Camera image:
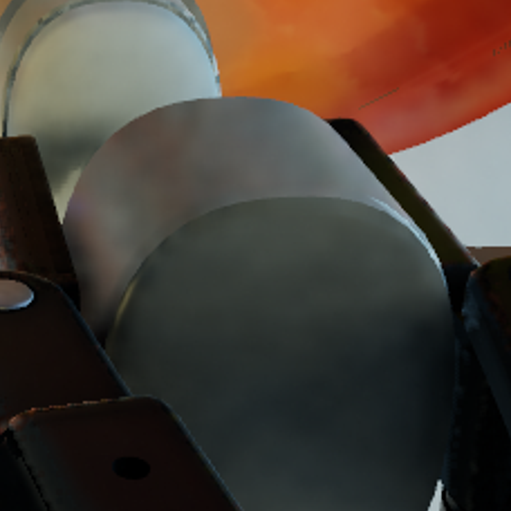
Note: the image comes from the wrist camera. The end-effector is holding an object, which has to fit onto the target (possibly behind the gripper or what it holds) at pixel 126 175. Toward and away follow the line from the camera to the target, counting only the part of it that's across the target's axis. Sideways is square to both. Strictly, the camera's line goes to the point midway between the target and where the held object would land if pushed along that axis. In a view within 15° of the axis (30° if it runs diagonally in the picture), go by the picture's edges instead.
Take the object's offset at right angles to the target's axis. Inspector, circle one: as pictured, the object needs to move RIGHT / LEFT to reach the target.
Left
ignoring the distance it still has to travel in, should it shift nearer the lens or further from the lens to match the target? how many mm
further from the lens, 3.1 mm
